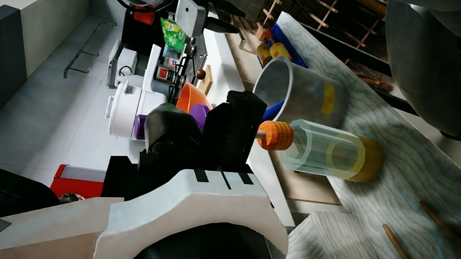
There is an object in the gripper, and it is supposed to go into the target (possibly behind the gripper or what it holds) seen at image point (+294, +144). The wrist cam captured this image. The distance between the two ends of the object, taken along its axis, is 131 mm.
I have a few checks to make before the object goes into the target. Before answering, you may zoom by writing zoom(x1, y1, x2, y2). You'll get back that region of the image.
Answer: zoom(240, 100, 340, 200)
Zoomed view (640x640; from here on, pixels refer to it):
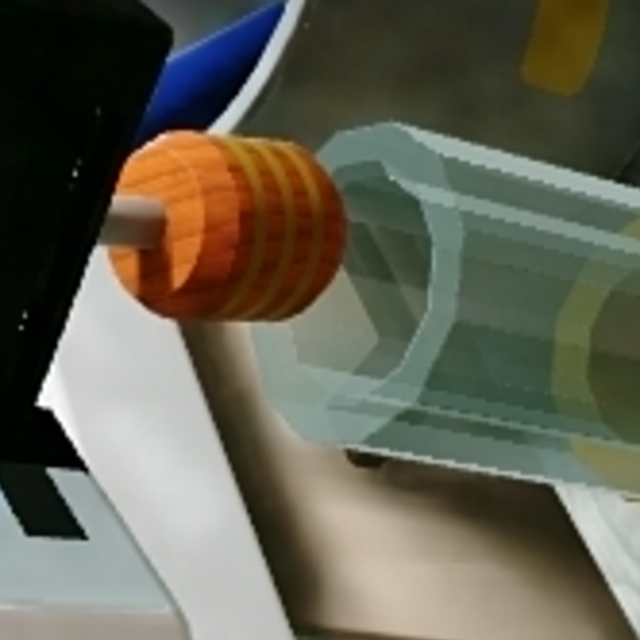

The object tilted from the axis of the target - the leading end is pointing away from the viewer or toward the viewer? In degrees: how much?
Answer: 9.6 degrees away

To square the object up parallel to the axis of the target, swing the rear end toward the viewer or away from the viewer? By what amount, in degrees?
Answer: 9.6 degrees away

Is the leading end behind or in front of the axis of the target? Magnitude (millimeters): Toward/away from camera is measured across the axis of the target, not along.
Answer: 6.0 mm behind

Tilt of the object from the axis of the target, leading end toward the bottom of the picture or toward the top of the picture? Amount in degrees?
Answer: 7.1 degrees up

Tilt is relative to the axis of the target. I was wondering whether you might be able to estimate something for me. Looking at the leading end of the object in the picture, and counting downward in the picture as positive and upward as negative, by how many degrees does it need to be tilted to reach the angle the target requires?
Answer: +7.1°

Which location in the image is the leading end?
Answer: (293, 233)

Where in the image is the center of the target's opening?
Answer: (346, 282)

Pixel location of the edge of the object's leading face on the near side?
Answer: (351, 243)

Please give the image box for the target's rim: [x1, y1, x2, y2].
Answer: [272, 163, 430, 401]

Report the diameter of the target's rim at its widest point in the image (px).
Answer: 244

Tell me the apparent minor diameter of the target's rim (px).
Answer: 151

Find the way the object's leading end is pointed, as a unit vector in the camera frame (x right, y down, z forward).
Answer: [0.86, 0.06, 0.51]

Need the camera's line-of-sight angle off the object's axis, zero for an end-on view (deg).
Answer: 46.1

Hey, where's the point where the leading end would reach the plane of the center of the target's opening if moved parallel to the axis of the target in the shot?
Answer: (329, 241)

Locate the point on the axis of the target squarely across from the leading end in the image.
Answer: (309, 273)

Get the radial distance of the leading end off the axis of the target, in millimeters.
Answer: 7.9
